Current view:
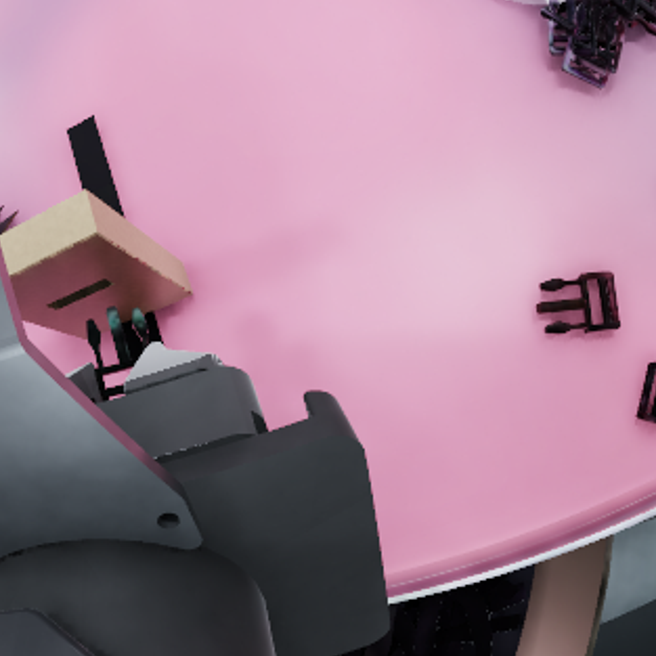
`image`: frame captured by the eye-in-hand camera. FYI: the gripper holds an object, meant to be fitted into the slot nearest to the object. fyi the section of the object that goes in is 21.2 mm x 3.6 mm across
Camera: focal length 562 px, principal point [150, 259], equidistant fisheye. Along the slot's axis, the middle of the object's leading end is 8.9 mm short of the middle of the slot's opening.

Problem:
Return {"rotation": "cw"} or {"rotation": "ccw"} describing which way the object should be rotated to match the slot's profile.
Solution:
{"rotation": "ccw"}
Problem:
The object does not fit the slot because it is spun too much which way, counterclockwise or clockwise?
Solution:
clockwise
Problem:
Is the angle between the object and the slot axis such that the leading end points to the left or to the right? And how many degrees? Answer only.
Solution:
right, 1°
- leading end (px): [111, 308]
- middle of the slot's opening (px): [79, 294]
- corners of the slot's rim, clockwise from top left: [45, 305], [104, 278], [114, 283], [57, 309]
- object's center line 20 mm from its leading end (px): [125, 361]
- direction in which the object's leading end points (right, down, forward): [-0.26, -0.88, 0.39]
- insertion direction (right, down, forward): [-0.28, -0.88, 0.39]
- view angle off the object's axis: 71°
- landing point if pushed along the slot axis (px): [104, 285]
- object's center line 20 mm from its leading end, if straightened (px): [125, 361]
